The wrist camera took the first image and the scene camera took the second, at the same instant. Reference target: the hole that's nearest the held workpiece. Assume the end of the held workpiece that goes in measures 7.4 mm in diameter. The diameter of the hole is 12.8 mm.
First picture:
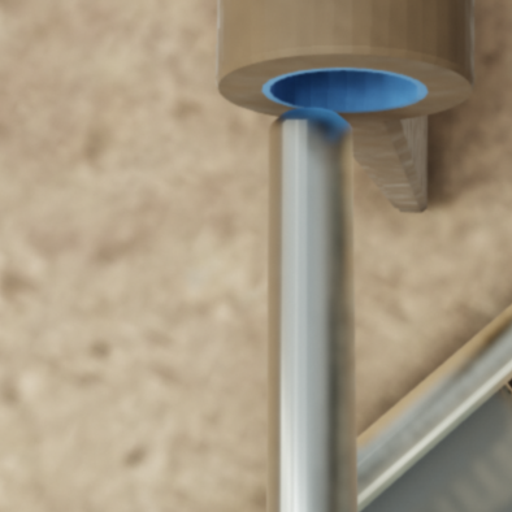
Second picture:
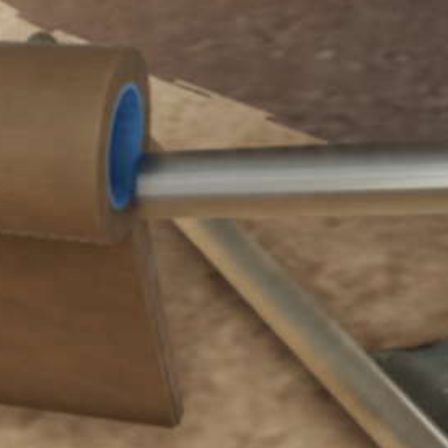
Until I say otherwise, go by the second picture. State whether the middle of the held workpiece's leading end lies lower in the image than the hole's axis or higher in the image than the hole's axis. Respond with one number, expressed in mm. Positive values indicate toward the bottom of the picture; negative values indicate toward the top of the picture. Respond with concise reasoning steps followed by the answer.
Leading end at (135, 186), hole at (125, 146)
Gap along the axis ≈ 1.6 mm
Pushed straight in, it lands at (121, 184)
Its miss has a component of 38.9 px toward the bottom of the picture
Scale that way ≈ 9.02 px/mm
Offset = 38.9 / 9.02 = 4.3 mm
=> 4.3
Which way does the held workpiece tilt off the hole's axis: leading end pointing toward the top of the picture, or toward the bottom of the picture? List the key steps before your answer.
Leading end at (135, 186)
20 mm back along its center line: (322, 180)
If it were straight, that would be at (323, 201)
The difference has a component of 21.8 px toward the top of the picture
At about 9.69 px/mm, that's 21.8 / 9.69 = 2.2 mm
Its tail end leans asin(2.2 / 20) = 6° that way, so its leading end points toward the bottom of the picture
=> Down
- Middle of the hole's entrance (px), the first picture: (344, 91)
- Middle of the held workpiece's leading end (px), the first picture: (310, 119)
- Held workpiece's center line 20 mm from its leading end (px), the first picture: (311, 342)
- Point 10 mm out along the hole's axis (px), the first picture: (343, 207)
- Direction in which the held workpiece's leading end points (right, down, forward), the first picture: [-0.01, -0.97, 0.24]
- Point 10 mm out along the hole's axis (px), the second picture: (216, 152)
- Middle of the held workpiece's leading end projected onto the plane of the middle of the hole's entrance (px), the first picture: (310, 100)
